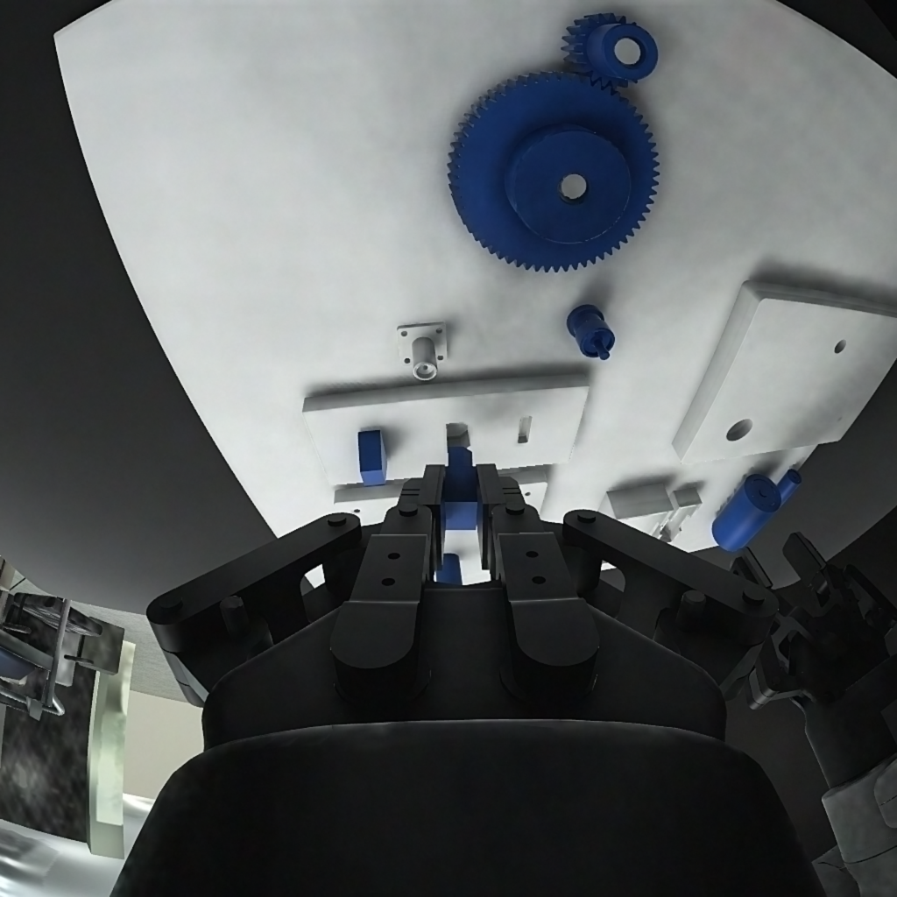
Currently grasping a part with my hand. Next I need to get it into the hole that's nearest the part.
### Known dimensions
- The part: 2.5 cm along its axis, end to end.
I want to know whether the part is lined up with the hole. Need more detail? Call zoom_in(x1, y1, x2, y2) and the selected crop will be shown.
zoom_in(360, 360, 540, 540)
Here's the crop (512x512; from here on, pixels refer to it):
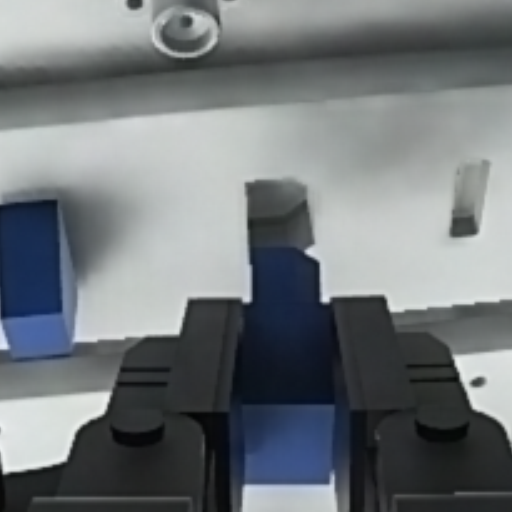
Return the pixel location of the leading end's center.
(284, 286)
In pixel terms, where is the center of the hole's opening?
(281, 222)
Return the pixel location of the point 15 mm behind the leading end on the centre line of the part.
(286, 378)
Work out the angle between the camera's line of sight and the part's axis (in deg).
53
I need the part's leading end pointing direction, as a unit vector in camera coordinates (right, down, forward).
[0.00, -0.79, 0.62]
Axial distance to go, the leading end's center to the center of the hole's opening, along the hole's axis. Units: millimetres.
16.2 mm
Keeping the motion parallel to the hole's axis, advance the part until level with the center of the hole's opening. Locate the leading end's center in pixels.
(271, 200)
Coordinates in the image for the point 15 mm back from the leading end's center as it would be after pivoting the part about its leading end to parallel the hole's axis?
(298, 376)
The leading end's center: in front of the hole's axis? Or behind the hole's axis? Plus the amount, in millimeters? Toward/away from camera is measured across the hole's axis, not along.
5.2 mm in front
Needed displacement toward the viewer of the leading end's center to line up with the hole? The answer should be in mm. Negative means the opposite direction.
-5.2
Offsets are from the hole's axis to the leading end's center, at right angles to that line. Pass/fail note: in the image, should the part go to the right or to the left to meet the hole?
To the right
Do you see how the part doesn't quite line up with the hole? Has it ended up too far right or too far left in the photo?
It's ended up too far left.
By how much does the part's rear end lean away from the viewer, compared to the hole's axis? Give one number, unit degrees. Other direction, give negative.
1
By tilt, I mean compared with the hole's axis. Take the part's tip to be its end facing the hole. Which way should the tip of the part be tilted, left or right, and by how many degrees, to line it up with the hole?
Left, 6 degrees
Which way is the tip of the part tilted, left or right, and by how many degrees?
Right, 6 degrees
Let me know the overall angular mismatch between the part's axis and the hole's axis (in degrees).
6
